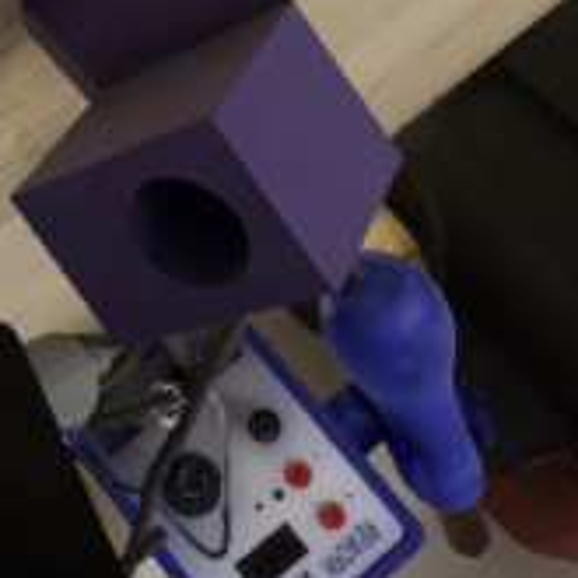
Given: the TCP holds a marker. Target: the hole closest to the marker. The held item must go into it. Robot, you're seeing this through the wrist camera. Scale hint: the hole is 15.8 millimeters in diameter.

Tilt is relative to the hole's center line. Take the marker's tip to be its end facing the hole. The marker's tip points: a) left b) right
b
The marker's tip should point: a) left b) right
a
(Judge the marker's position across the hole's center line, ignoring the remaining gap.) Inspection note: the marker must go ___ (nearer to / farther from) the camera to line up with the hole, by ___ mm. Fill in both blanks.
Nearer to, 4.0 mm
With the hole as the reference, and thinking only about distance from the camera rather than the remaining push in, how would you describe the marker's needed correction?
Closer to the camera
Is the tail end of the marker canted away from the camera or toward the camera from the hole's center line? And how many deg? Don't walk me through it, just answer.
9° toward
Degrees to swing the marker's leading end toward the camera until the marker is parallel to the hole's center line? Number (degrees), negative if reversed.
9
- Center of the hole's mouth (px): (185, 233)
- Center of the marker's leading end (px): (106, 357)
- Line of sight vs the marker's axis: 46°
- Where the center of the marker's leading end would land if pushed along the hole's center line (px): (174, 254)
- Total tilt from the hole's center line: 25°
